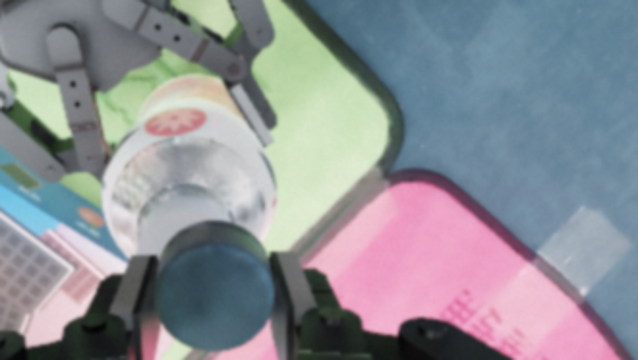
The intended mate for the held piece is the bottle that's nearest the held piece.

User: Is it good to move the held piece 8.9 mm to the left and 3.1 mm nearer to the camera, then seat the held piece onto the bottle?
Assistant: Yes. It's already straight, so go ahead.
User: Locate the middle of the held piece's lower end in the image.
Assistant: [214, 272]
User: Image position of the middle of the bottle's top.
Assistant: [183, 255]
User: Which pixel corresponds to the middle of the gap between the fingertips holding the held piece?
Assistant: [214, 295]
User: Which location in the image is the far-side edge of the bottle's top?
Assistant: [182, 298]
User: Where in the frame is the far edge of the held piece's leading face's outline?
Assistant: [211, 323]
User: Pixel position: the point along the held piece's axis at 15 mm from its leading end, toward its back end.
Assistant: [214, 296]
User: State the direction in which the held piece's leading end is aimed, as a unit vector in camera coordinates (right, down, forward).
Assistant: [-0.04, -0.29, 0.95]
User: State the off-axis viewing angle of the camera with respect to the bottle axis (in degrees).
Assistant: 22.2°
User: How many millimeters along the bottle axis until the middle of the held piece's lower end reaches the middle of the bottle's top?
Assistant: 4.2 mm
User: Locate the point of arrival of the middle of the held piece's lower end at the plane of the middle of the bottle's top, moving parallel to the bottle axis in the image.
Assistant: [214, 266]
